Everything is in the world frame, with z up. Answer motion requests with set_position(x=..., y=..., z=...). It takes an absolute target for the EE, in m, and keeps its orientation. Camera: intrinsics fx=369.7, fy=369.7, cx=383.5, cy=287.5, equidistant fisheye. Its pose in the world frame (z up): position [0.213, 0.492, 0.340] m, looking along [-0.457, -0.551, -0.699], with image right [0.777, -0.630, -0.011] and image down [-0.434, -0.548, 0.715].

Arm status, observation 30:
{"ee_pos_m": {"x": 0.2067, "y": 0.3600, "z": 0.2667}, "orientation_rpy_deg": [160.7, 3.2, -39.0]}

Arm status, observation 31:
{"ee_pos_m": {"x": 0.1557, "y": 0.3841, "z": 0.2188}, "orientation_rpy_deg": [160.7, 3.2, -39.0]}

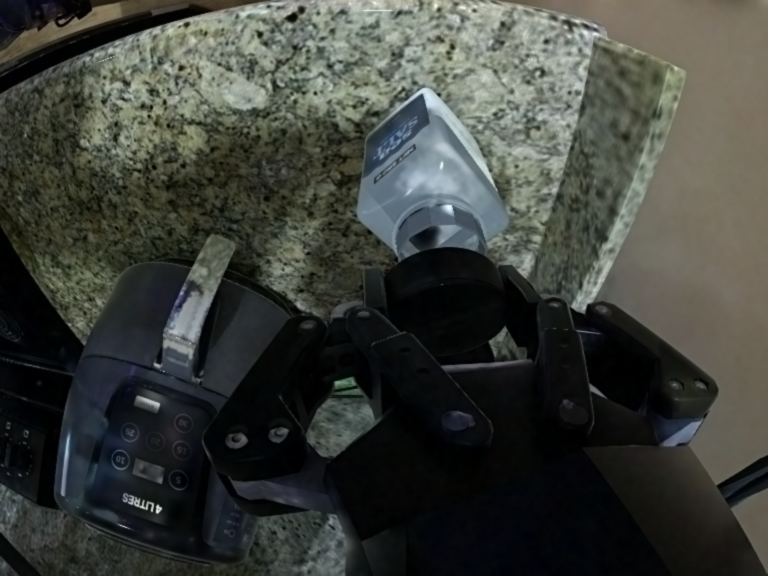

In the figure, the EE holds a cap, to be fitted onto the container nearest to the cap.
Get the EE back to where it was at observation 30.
set_position(x=0.2067, y=0.3600, z=0.2667)

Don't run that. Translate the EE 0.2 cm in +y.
set_position(x=0.1557, y=0.3861, z=0.2188)

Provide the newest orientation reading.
[160.7, 3.2, -39.0]
